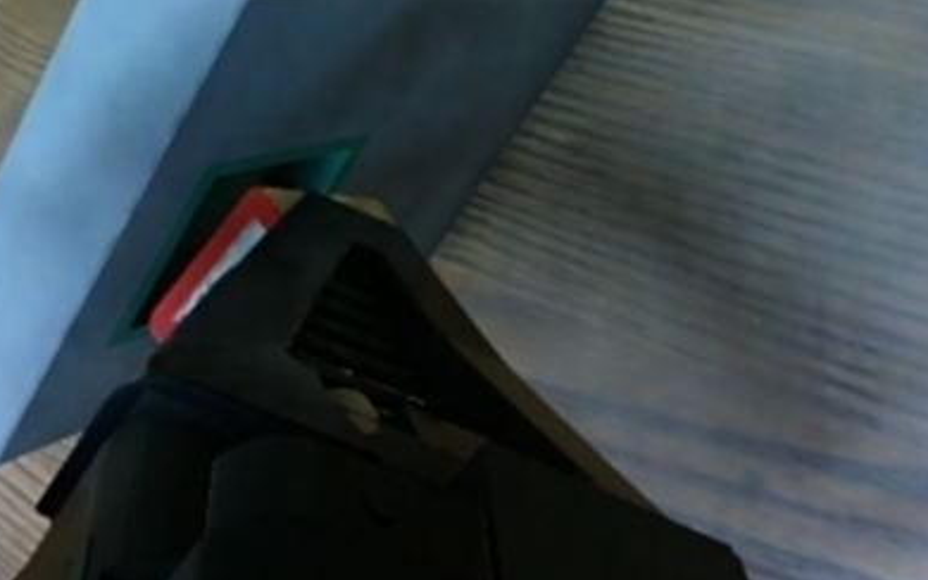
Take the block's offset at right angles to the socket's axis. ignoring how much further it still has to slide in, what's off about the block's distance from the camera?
it's too close

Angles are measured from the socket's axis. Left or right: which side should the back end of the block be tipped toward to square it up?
Right

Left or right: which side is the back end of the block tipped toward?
Left

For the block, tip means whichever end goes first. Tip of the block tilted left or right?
Right

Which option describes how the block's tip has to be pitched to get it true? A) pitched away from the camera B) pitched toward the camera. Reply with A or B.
B

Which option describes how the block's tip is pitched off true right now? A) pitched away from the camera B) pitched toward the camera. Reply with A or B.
A

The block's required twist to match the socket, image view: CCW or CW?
CCW
